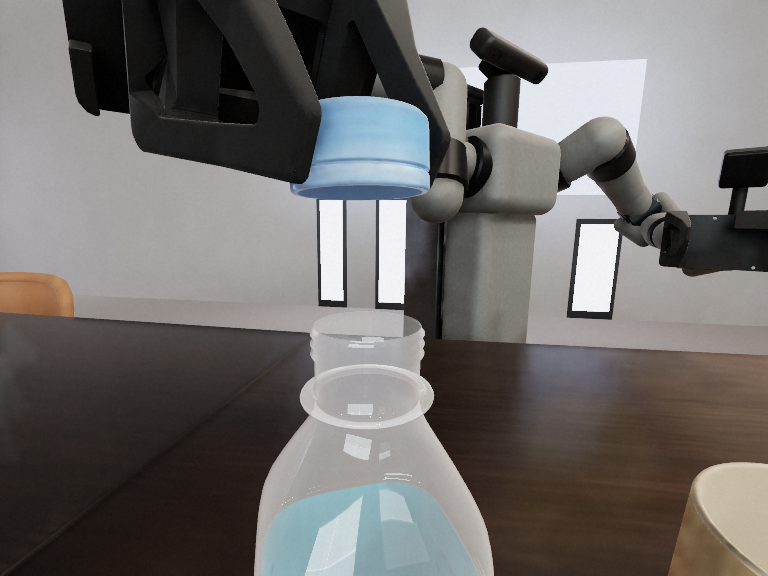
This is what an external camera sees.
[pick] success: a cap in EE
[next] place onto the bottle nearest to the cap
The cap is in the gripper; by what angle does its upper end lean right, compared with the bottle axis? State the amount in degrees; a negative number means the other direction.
-2
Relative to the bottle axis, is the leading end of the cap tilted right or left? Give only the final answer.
Right
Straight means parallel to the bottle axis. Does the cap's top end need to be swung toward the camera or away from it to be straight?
The top end needs to be swung toward the camera.
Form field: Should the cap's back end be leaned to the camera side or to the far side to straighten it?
The back end should be leaned 2° to the camera side.
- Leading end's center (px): (360, 193)
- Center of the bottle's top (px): (367, 326)
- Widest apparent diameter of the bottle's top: 115 px
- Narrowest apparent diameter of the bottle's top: 32 px
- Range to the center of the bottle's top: 8.7 cm
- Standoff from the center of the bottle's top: 30 mm
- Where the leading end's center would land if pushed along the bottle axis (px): (360, 325)
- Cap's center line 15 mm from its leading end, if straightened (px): (360, 122)
